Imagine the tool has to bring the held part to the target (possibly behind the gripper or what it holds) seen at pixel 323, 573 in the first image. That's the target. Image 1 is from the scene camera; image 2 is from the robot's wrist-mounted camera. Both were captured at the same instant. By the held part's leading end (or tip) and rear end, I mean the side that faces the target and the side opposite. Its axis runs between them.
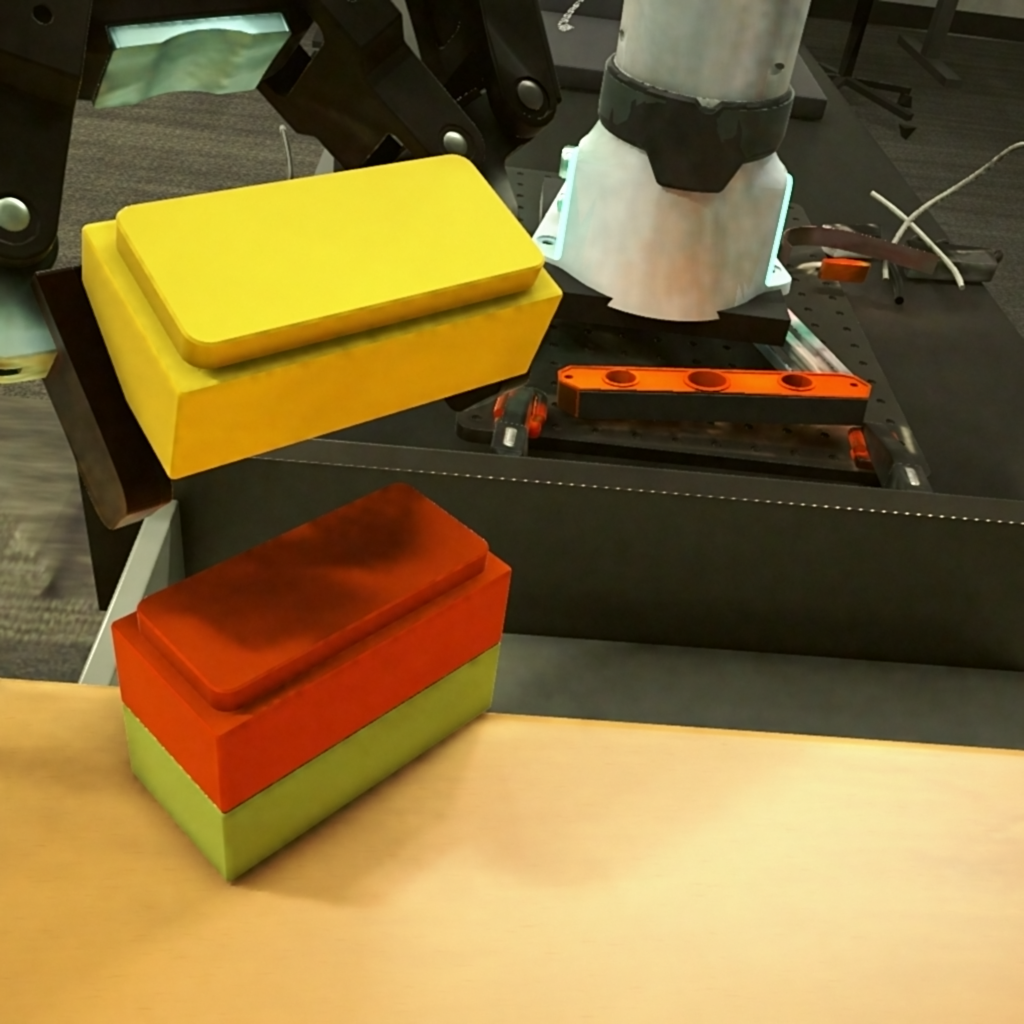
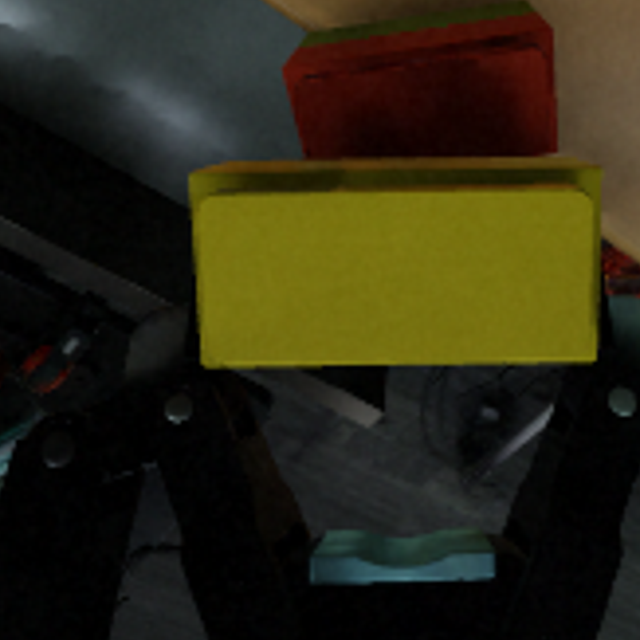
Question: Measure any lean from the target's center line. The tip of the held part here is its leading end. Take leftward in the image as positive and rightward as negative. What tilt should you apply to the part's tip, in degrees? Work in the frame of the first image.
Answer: -9.1°

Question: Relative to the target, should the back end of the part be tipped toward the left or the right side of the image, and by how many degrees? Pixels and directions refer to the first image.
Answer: Toward the left side, 9.1 degrees

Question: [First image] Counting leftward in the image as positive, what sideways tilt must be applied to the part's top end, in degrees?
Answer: 9.1°

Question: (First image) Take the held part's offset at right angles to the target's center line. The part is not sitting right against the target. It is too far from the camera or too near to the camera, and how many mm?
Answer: Too far from the camera, by 11.6 mm.

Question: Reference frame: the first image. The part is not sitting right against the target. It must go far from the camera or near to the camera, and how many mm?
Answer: Near to the camera, by 11.6 mm.

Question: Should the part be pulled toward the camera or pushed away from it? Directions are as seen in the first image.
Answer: pulled

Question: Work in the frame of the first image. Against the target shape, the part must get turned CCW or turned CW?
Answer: CCW

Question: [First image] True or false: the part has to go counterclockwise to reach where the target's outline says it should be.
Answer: True.

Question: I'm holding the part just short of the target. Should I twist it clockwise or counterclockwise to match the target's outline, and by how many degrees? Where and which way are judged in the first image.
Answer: Counterclockwise, 7.6 degrees.

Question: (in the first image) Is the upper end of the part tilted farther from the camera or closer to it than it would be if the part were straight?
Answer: closer

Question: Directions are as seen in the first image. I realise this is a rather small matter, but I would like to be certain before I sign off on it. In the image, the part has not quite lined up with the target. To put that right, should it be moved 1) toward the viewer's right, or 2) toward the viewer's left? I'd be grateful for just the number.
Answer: 1

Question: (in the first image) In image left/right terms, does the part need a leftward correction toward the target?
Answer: No

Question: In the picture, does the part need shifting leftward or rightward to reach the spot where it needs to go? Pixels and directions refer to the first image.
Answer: It needs shifting rightward.
